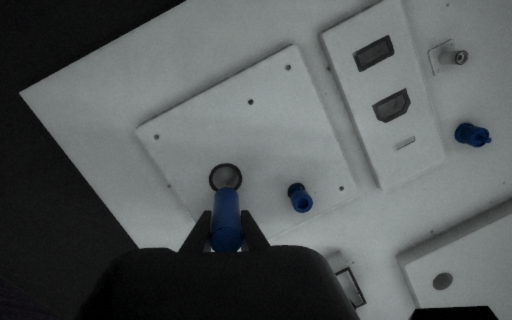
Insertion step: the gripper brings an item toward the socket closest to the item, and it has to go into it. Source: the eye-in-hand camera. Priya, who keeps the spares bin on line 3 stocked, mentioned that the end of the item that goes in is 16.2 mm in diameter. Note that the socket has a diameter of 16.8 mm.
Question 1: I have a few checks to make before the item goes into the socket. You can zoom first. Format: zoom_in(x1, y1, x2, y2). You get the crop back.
zoom_in(150, 130, 280, 260)
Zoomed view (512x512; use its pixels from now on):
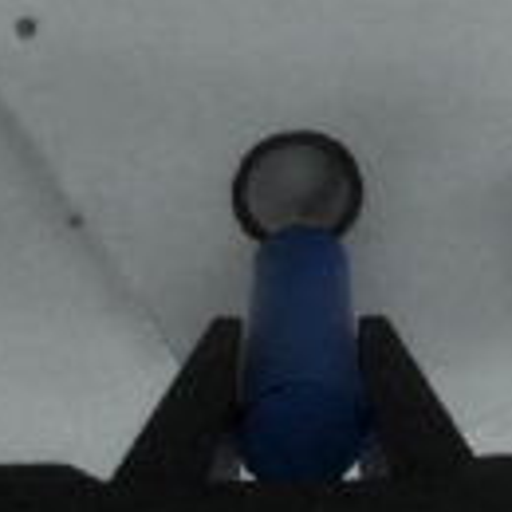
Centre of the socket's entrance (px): (297, 193)
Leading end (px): (301, 269)
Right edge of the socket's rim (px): (349, 190)
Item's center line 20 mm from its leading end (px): (300, 326)
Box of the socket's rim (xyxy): [245, 145, 349, 240]
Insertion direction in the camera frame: [-0.11, -0.31, 0.94]
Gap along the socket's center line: 7 mm
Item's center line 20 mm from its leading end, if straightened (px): (303, 327)
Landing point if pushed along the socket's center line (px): (300, 252)
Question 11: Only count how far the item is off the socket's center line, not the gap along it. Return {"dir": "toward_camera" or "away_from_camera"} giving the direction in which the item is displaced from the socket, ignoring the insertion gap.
{"dir": "away_from_camera"}
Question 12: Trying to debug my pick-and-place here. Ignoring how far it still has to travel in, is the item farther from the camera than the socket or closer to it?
Farther
